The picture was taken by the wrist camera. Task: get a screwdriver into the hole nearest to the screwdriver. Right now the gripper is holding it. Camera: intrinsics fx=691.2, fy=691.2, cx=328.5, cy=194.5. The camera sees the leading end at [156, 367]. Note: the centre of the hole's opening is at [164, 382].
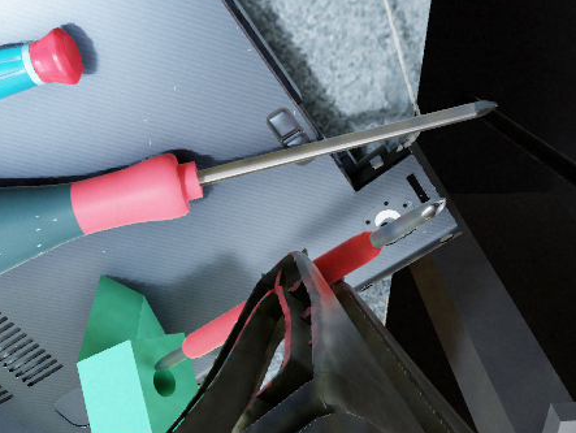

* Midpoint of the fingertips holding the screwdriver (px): [304, 283]
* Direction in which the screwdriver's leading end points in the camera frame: [-0.69, 0.46, 0.56]
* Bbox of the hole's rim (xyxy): [153, 367, 175, 397]
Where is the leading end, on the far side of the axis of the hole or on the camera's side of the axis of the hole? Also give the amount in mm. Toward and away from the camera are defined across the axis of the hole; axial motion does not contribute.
2 mm to the camera's side
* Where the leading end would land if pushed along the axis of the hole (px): [154, 368]
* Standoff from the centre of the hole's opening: 1 mm
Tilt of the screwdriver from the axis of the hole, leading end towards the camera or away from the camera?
Away
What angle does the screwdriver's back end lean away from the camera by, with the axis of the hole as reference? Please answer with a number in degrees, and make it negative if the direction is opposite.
-9
